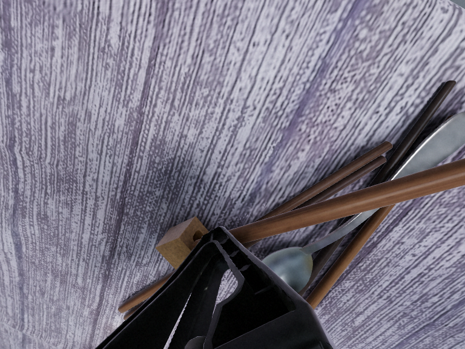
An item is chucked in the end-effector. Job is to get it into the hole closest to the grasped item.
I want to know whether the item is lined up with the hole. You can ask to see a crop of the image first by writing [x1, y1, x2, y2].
[120, 200, 220, 300]
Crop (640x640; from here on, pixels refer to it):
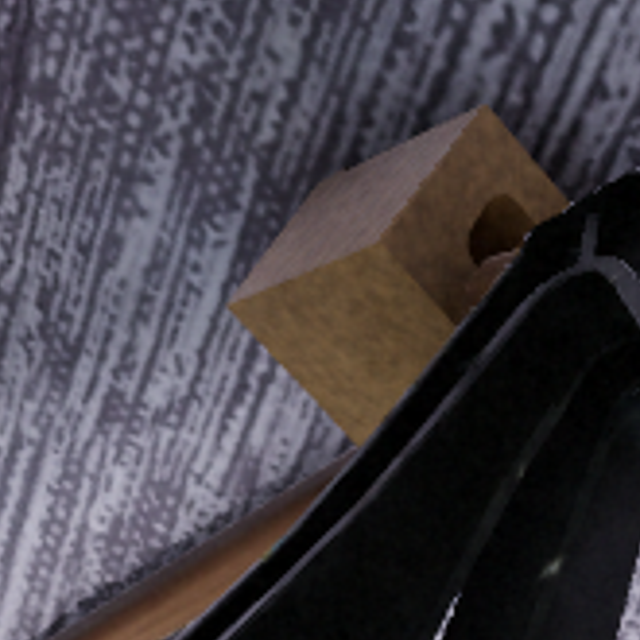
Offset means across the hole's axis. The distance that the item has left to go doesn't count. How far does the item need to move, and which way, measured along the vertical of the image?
4.8 mm toward the top
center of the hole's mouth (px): [507, 244]
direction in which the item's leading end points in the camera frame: [-0.82, 0.38, 0.42]
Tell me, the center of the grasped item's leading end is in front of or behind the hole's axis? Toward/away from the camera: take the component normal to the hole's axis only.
in front
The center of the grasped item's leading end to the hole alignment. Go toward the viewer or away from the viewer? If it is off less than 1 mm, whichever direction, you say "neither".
away
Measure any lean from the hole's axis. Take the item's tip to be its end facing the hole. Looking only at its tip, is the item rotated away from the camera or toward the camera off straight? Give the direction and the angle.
Toward the camera, 7°
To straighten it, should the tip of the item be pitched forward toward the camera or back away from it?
The tip should be pitched back away from the camera.
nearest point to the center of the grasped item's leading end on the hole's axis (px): [529, 235]
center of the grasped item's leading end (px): [488, 306]
